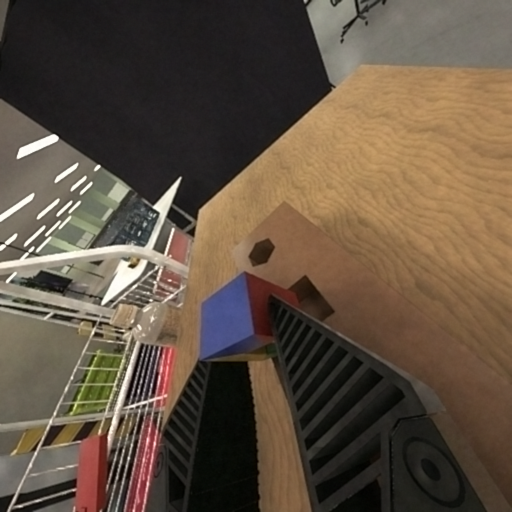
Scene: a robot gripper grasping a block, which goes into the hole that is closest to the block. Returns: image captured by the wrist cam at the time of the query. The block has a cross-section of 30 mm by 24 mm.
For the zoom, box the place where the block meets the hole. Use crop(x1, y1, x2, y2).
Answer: crop(180, 270, 360, 450)
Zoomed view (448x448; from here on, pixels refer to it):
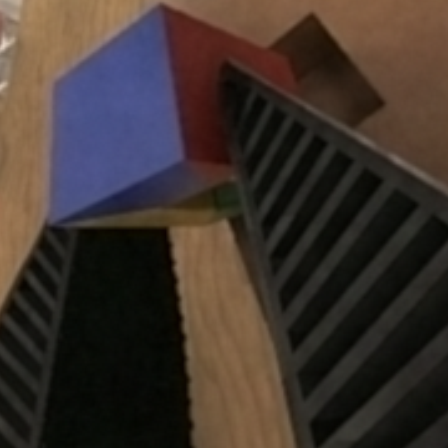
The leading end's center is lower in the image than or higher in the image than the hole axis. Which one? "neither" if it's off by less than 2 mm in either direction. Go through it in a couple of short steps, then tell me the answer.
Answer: Leading end at (246, 141), hole at (286, 98)
Gap along the axis ≈ 4.7 mm
Pushed straight in, it lands at (258, 146)
Its miss has a component of 55.4 px down in the image
Scale that way ≈ 4.82 px/mm
Offset = 55.4 / 4.82 = 11.5 mm
So: Lower
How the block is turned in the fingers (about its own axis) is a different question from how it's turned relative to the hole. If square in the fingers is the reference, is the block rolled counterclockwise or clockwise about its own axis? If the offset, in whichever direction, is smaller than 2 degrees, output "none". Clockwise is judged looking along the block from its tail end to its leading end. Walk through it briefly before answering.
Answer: Across its leading end, its midline runs from (233, 87) to (262, 205)
Square in the fingers, that would run from (232, 87) to (263, 205)
So it's rolled about 1° clockwise
So: none
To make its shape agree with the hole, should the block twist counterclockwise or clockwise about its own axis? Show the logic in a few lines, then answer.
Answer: Across its leading end, its midline runs from (233, 87) to (262, 205)
Matched to the hole, that would run from (223, 93) to (274, 199)
So it's rolled about 14° clockwise
So: Counterclockwise
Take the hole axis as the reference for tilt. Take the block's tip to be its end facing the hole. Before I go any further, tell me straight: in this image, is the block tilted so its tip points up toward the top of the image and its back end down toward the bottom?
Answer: Yes
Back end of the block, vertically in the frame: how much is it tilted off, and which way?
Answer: 6°, down
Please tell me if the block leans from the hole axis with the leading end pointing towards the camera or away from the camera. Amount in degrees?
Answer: Towards, 3 degrees
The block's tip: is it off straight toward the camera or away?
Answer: Toward, by 3°.
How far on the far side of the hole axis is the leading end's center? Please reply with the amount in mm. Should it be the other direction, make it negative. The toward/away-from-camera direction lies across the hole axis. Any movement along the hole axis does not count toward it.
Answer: +2.0
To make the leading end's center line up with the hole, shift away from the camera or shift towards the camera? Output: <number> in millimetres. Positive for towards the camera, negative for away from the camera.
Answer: +2.0
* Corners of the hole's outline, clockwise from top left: (210, 93), (312, 10), (387, 104), (256, 198)
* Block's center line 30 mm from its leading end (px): (134, 118)
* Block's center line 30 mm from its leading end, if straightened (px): (148, 102)
